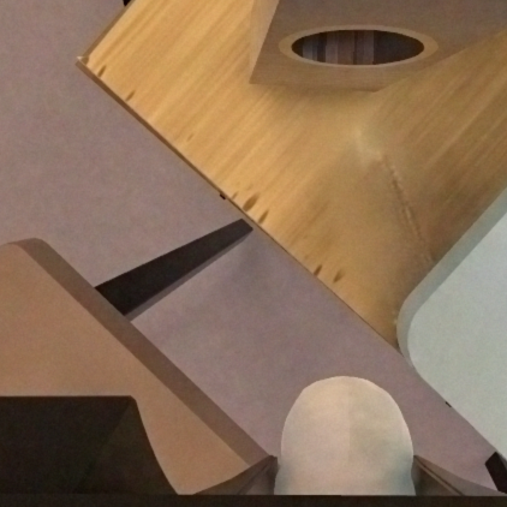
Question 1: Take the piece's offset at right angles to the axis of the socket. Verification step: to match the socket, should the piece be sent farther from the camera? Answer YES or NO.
YES

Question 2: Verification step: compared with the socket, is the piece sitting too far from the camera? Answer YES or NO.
NO
